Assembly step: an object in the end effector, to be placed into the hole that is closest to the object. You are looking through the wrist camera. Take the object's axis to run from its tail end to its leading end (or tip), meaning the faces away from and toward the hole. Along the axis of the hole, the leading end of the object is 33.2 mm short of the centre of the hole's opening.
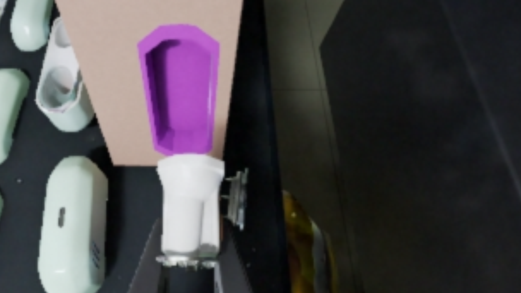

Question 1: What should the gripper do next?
Swing the object's tail end 14° toward the camera, pivoting on its leading end. Shift the object 4.9 mm left. Then slide it straight in.
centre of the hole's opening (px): [180, 106]
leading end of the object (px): [192, 183]
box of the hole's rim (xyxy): [146, 39, 213, 152]
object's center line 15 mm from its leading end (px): [192, 231]
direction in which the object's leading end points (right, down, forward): [0.02, -0.92, 0.39]
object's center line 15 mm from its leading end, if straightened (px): [191, 228]
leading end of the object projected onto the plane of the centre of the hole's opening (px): [193, 107]
